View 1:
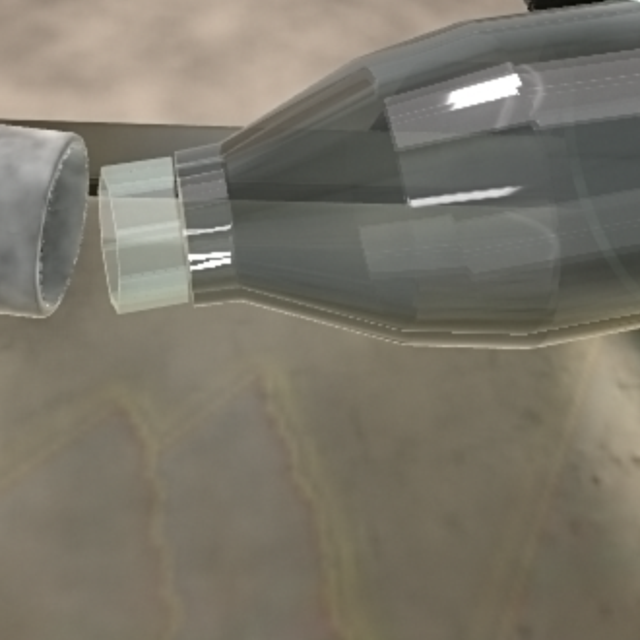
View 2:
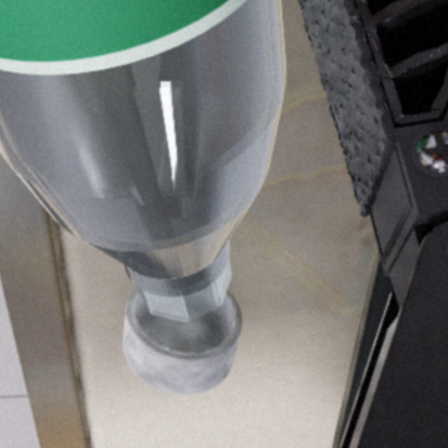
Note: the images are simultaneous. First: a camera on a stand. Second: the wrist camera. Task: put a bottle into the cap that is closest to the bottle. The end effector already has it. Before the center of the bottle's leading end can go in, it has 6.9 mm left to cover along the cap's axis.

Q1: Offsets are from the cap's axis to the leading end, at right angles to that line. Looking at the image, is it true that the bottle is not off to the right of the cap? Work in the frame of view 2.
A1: Yes
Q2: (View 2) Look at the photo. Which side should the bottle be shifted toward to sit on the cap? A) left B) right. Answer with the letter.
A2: B
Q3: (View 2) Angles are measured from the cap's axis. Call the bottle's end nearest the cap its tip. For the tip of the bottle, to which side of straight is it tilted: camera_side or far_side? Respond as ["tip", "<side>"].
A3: ["tip", "far_side"]
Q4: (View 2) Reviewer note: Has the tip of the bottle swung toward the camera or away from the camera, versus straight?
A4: The tip has swung 9° away from the camera.
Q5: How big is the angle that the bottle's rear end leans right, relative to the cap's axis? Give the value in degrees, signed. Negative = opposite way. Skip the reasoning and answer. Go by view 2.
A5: -13
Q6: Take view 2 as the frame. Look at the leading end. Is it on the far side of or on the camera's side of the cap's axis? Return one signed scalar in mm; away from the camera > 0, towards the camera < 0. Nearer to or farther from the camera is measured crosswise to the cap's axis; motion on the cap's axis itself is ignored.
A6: 3.5
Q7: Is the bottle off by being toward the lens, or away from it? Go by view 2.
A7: Away from the lens, 3.5 mm.
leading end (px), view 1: (109, 239)
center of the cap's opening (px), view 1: (64, 223)
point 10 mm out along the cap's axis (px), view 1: (126, 230)
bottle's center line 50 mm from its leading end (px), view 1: (404, 192)
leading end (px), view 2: (183, 281)
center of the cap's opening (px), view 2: (184, 311)
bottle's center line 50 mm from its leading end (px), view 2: (146, 140)
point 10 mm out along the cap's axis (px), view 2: (188, 284)
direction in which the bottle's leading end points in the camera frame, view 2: [0.25, 0.68, 0.69]
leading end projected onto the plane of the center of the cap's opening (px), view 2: (180, 299)
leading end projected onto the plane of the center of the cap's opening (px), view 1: (67, 234)
